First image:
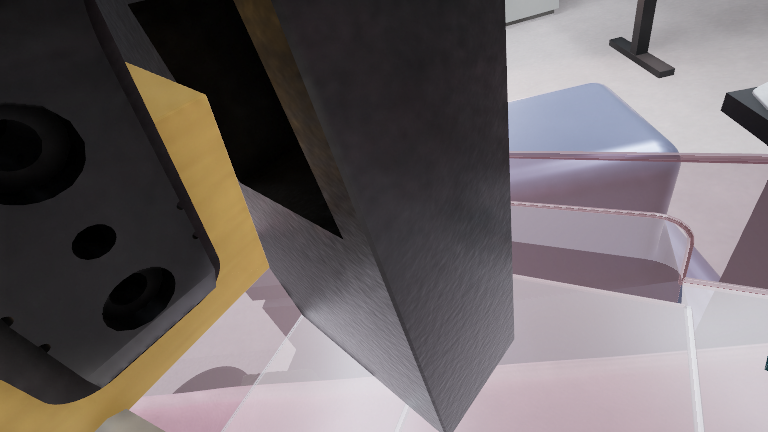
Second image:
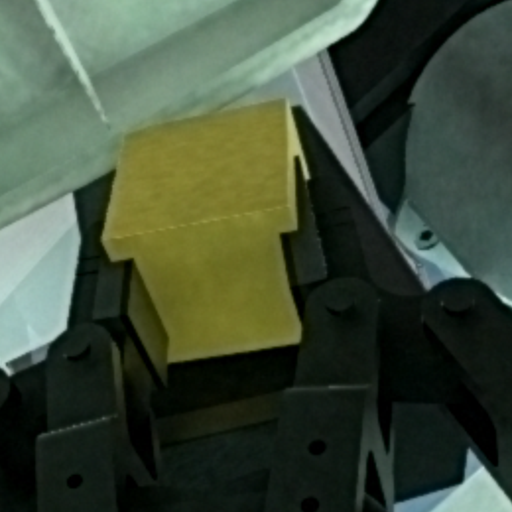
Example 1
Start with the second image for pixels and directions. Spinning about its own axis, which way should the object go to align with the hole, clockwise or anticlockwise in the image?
It should go anticlockwise.

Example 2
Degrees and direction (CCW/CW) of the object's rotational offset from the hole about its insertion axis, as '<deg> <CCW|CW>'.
17 CW

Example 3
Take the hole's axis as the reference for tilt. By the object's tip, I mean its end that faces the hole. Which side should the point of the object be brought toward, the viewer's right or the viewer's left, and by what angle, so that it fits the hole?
The viewer's left, 11°

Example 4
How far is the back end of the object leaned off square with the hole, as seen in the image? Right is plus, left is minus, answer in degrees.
-11°

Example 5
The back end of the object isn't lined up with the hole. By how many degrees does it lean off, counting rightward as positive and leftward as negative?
-11°

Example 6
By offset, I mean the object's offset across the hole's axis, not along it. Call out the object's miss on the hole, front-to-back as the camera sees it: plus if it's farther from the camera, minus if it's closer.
+3.6 mm

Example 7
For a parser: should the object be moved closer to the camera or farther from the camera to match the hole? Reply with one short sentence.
It should be moved closer to the camera.

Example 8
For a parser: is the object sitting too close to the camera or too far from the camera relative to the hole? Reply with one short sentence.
It is too far from the camera.

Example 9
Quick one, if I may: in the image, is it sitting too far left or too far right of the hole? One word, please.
right

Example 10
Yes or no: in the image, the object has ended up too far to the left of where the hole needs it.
No

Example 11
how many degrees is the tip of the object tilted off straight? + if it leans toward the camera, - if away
-4°

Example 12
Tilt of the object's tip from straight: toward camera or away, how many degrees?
Away, 4°
